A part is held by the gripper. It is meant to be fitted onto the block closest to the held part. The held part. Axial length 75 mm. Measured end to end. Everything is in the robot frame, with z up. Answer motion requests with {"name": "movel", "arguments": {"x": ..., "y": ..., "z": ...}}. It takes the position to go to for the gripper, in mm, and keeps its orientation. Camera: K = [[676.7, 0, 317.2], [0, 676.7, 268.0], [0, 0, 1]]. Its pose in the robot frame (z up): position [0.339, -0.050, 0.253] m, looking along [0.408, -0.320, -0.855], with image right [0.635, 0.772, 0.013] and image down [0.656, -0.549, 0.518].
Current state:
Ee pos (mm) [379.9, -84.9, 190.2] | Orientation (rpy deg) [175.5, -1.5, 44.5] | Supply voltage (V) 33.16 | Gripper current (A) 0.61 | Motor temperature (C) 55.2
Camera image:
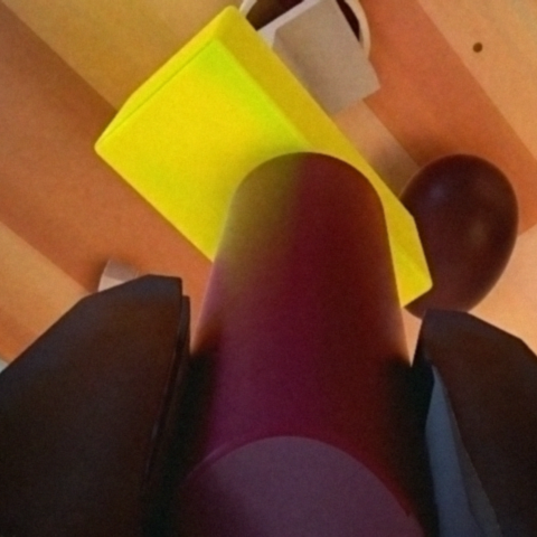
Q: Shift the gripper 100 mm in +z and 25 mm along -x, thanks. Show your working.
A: Now at [379.9, -84.9, 190.2]
Move by [-25.0, 0.0, 100.0]
x: 379.9 - 25.0 = 354.9
y: -84.9 + 0.0 = -84.9
z: 190.2 + 100.0 = 290.2
Answer: {"name": "movel", "arguments": {"x": 354.9, "y": -84.9, "z": 290.2}}
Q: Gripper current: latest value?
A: 0.61 A
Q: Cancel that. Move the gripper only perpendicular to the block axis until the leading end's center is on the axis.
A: {"name": "movel", "arguments": {"x": 377.5, "y": -90.3, "z": 190.2}}
